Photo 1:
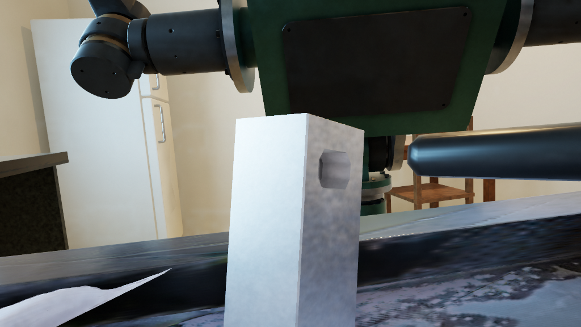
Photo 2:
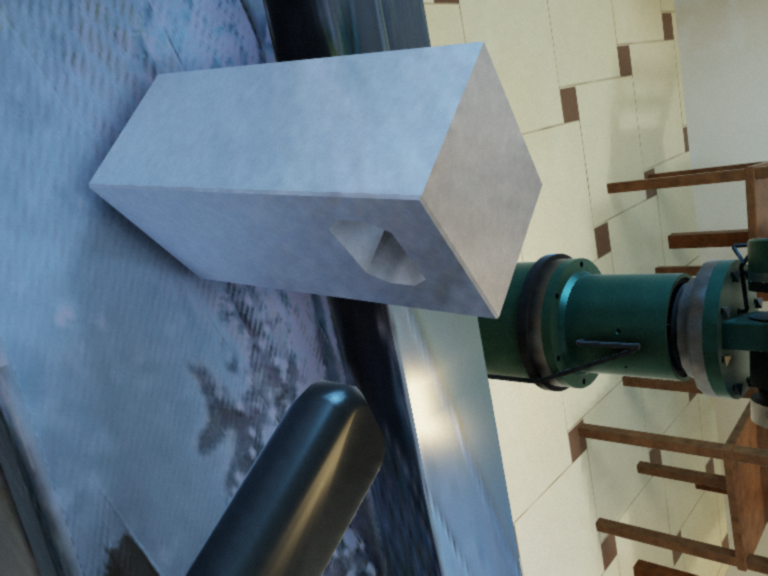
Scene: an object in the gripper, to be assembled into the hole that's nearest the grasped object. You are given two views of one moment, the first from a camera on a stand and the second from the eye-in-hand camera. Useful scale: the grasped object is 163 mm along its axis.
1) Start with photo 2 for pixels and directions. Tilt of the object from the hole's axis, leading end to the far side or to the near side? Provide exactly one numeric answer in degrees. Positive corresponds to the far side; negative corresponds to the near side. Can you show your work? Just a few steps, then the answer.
If it were straight, the object would be seen about 78° from end-on
It's seen about 64° from end-on
Its back end leans 78 - 64 = 14° to the near side, so its leading end points to the far side
Final answer: +14
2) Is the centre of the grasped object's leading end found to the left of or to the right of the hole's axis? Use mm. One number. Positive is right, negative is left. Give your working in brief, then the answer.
Leading end at (355, 402), hole at (378, 254)
Gap along the axis ≈ 24.2 mm
Pushed straight in, it lands at (409, 267)
Its miss has a component of 33.7 px right
Scale that way ≈ 6.07 px/mm
Offset = 33.7 / 6.07 = 5.6 mm
Final answer: +5.6
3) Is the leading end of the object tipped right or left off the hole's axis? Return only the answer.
Right
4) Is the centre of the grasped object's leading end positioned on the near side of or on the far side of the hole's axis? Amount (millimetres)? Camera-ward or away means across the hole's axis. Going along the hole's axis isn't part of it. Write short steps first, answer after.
Photo 2: leading end at (355, 402), hole at (378, 254)
Photo 1: leading end at (417, 157), hole at (335, 170)
Let g be the gap along the axis, d the offset away from photo 2's camera, and s the offset to the right in photo 2
s ≈ 5.6 mm
In photo 2 it looks 21.9 mm out along the axis: 0.91 g + 0.41 d - 0.01 s = 21.9
In photo 1 it looks -4.4 mm across the axis (down is positive): 0.61 d - 0.8 s = -4.4
Solving: g = 24.1 mm, d = 0.1 mm
Final answer: Far side, 0.1 mm
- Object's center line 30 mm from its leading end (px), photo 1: (545, 154)
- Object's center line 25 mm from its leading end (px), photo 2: (266, 552)
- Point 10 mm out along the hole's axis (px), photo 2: (355, 307)
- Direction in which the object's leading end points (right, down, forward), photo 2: [0.44, -0.69, 0.58]
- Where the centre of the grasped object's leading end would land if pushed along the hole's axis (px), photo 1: (341, 156)
